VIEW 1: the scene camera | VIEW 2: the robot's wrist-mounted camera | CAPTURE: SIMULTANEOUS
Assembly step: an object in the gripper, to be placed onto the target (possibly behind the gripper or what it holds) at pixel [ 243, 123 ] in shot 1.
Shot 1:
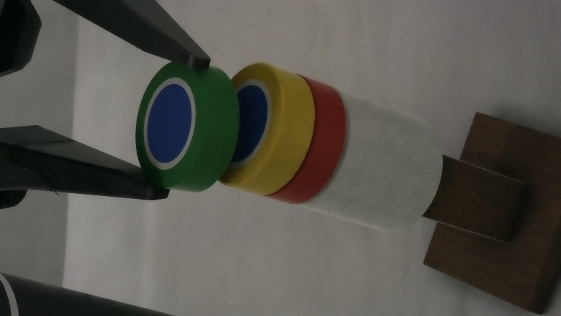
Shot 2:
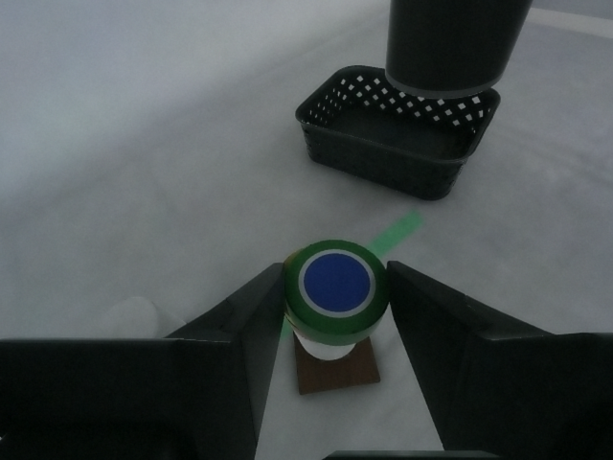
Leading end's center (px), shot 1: [203, 129]
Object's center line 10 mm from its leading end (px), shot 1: [176, 124]
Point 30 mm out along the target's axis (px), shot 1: [163, 97]
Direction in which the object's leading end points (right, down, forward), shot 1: [0.79, 0.13, 0.60]
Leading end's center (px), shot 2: [334, 296]
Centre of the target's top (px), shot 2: [317, 280]
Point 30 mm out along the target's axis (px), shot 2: [309, 245]
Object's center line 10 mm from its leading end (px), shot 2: [336, 284]
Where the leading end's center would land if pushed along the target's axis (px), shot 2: [335, 301]
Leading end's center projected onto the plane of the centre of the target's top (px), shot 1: [219, 134]
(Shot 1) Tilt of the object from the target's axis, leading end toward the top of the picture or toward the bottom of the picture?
Up
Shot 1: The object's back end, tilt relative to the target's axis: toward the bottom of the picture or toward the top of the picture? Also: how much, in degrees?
7° down
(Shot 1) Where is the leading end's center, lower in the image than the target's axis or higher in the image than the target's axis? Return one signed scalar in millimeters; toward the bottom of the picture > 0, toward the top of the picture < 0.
5.6
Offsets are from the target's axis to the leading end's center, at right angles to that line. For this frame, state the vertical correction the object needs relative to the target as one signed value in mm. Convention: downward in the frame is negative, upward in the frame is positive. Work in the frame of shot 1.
+5.6 mm
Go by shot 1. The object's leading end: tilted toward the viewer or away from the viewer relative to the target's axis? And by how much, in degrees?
3° away
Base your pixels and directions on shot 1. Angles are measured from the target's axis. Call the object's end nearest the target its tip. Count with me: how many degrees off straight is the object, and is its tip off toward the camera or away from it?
3 degrees, away from the camera.
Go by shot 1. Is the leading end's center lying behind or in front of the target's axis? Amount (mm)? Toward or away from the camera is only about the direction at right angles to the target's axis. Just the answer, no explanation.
11.6 mm behind
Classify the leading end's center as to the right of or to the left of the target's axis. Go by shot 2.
Right
